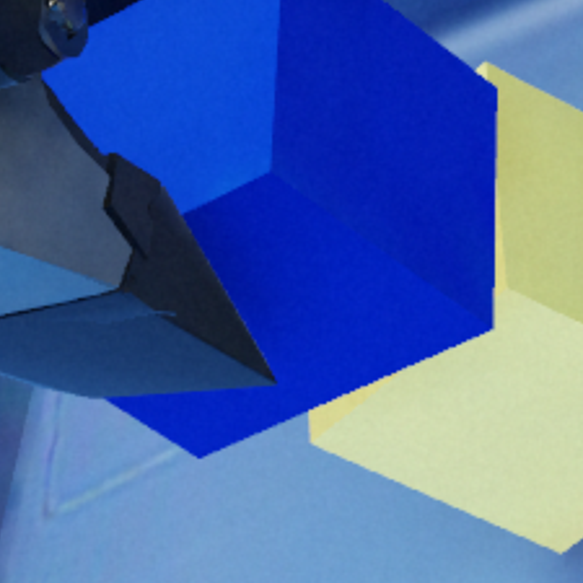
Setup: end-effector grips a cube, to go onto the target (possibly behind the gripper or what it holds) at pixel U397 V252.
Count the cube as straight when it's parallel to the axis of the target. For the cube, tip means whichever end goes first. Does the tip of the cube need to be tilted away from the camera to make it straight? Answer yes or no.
no
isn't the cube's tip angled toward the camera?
no
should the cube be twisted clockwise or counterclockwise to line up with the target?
counterclockwise
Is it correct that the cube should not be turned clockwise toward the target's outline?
Yes
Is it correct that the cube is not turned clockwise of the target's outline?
No
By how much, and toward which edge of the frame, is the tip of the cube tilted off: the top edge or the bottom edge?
7° toward the bottom edge
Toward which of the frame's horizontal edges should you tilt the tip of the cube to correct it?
Toward the top edge
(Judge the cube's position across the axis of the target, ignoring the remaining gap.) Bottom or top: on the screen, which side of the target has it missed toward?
bottom
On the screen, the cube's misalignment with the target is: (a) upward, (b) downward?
(b) downward
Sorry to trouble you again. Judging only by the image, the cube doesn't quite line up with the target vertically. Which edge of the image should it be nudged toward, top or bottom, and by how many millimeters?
Top, 3.9 mm
